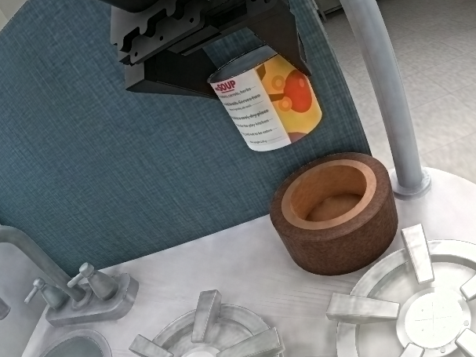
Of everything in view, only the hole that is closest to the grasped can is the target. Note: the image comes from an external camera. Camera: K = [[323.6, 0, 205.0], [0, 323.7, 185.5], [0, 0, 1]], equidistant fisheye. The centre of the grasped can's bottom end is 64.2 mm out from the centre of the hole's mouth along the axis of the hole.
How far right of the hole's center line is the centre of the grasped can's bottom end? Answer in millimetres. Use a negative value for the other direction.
-10.5
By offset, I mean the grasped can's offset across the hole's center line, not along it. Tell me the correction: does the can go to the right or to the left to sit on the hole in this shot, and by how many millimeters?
To the right, 10.5 millimeters
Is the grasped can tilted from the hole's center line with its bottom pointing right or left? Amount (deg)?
0°
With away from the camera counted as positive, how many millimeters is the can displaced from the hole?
5.9 mm
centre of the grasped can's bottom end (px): (283, 126)
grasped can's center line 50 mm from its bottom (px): (252, 65)
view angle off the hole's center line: 52°
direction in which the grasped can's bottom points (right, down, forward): [0.50, 0.75, 0.43]
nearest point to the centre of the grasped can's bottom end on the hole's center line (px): (298, 123)
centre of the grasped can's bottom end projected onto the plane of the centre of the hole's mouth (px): (314, 192)
